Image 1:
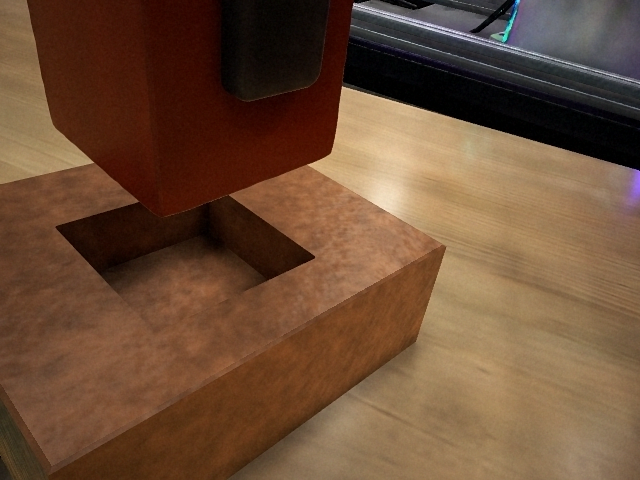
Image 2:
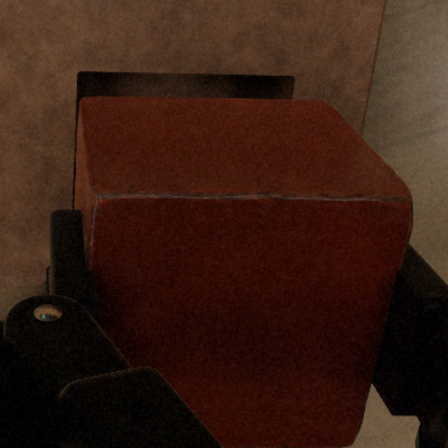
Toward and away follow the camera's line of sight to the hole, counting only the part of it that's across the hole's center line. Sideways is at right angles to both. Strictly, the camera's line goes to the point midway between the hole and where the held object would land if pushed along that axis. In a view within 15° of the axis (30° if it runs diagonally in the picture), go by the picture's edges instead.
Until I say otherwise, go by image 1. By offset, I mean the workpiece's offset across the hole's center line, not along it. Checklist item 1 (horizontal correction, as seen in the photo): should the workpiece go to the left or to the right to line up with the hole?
Left

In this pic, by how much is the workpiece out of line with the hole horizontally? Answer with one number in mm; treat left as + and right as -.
-2 mm

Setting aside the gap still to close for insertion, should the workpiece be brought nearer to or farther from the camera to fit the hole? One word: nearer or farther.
nearer

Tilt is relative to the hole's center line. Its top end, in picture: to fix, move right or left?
right

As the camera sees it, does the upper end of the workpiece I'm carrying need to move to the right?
Yes

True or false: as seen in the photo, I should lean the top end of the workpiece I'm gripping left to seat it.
False

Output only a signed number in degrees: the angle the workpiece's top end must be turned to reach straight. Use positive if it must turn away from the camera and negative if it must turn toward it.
3.2

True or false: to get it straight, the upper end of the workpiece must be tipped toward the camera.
False
